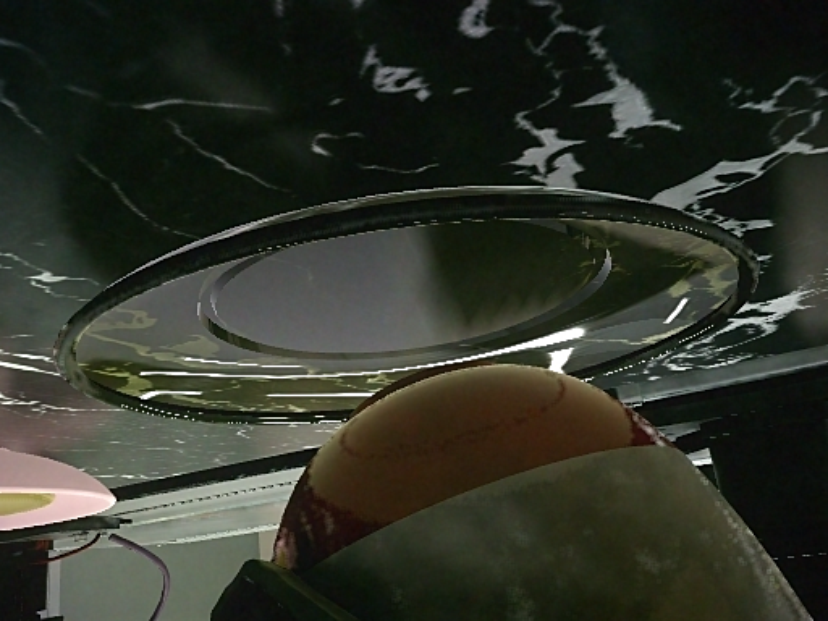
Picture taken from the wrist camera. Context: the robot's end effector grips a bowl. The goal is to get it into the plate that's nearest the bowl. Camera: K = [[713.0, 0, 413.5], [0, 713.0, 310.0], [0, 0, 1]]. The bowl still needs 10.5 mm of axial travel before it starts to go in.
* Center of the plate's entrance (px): (414, 359)
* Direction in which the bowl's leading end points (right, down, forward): [-0.32, -0.80, 0.50]
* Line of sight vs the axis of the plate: 76 degrees
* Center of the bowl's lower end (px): (427, 408)
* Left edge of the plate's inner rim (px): (104, 399)

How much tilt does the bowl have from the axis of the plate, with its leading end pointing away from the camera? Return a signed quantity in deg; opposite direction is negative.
13
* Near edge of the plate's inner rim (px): (395, 229)
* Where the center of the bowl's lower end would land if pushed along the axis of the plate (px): (422, 368)

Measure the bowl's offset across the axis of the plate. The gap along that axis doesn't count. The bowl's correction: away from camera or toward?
Toward the camera.

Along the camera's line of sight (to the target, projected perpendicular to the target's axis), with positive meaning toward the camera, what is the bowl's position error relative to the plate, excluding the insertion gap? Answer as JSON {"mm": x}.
{"mm": -10.1}
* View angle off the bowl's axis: 68 degrees
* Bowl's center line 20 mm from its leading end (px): (455, 482)
